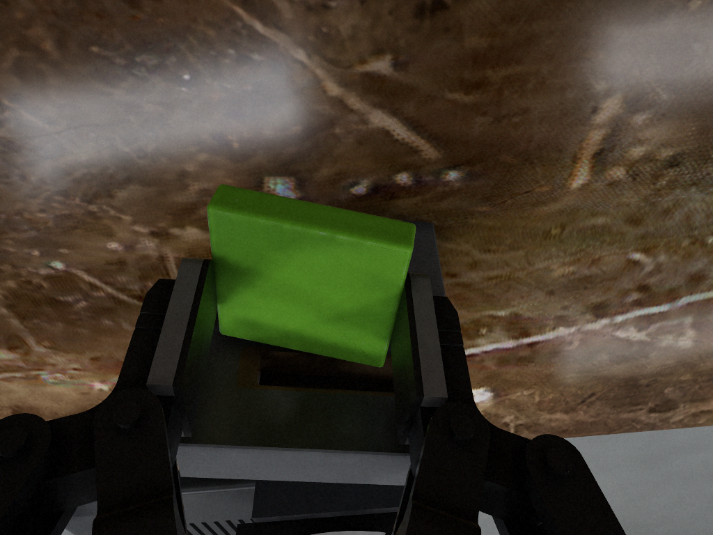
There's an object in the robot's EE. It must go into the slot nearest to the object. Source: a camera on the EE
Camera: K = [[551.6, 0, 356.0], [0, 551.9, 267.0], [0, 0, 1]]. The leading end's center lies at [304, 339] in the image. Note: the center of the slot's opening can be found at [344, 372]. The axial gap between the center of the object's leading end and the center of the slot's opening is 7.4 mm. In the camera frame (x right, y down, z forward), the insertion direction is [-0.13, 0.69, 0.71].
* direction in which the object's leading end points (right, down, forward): [-0.12, 0.69, 0.72]
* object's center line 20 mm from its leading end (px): [308, 294]
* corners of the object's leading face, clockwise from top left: [229, 310], [387, 342], [383, 369], [218, 335]
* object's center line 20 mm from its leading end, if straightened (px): [308, 294]

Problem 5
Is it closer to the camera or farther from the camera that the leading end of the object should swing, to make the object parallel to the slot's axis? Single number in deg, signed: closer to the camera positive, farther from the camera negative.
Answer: 0.5

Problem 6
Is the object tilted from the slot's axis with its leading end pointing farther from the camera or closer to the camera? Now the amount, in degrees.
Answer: 0.5° farther

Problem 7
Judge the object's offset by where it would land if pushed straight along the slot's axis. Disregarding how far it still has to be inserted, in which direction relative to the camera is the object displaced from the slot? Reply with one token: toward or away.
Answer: away

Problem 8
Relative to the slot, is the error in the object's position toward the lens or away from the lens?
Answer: Away from the lens

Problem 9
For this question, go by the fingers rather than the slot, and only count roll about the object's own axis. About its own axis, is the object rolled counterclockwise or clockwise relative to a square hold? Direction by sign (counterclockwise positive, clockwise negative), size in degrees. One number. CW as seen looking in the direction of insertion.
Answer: -10.5

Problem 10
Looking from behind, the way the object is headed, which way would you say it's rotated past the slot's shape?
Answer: Clockwise.
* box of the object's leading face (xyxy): [218, 310, 387, 369]
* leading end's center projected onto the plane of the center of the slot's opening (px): [302, 353]
